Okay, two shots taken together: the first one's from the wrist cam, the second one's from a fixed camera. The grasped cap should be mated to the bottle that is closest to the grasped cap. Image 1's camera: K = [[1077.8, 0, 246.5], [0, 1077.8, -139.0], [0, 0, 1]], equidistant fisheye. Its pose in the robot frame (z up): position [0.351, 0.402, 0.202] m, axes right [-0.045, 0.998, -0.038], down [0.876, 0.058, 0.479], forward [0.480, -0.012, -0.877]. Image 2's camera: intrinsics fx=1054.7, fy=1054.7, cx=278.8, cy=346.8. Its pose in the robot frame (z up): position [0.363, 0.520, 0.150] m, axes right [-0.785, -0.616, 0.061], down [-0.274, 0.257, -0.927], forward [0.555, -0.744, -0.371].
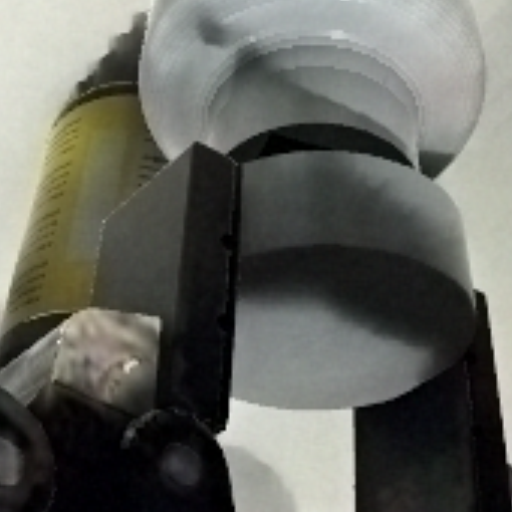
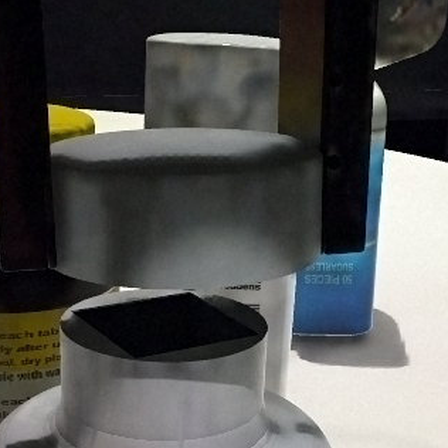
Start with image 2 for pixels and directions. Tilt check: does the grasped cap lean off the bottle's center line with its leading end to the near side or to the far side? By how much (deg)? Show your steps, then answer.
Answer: Leading end at [184, 249]
10 mm back along its center line: [182, 180]
If it were straight, that would be at [186, 180]
The difference has a component of 0.5 px to the far side
At about 1.64 px/mm, that's 0.5 / 1.64 = 0.3 mm
Its rear end leans asin(0.3 / 10) = 2° that way, so its leading end points to the near side
Answer: near side, 2°
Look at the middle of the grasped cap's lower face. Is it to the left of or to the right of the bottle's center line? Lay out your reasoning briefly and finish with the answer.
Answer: Leading end at [184, 249], bottle at [165, 322]
Gap along the axis ≈ 12.1 mm
Pushed straight on, it lands at [182, 328]
Its miss has a component of 17.1 px right
Scale that way ≈ 6.77 px/mm
Offset = 17.1 / 6.77 = 2.5 mm
Answer: right
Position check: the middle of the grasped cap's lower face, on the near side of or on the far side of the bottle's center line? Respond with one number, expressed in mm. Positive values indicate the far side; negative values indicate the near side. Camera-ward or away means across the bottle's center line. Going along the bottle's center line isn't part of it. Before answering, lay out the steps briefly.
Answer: Image 2: leading end at [184, 249], bottle at [165, 322]
Image 1: leading end at [317, 248], bottle at [314, 200]
Let g be the gap along the axis, d the offset away from image 2's camera, and s the offset to the right in image 2
s ≈ 2.5 mm
In image 2 it looks 10.5 mm out along the axis: 0.94 g + 0.35 d = 10.5
In image 1 it looks 0.3 mm across the axis (right is positive): -0.79 d - 0.61 s = 0.3
Solving: g = 12.0 mm, d = -2.3 mm
Answer: -2.3
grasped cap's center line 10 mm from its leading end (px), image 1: [318, 310]
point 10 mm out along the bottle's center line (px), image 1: [314, 253]
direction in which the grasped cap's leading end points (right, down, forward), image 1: [0.03, -0.53, 0.85]
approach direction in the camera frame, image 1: [0.04, -0.48, 0.88]
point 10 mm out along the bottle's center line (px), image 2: [166, 258]
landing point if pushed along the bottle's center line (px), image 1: [316, 184]
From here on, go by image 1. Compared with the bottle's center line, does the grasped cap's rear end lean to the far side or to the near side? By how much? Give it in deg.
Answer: far side, 4°
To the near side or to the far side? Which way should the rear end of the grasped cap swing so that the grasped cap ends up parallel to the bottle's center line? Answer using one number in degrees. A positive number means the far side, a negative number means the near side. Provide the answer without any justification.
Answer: -4
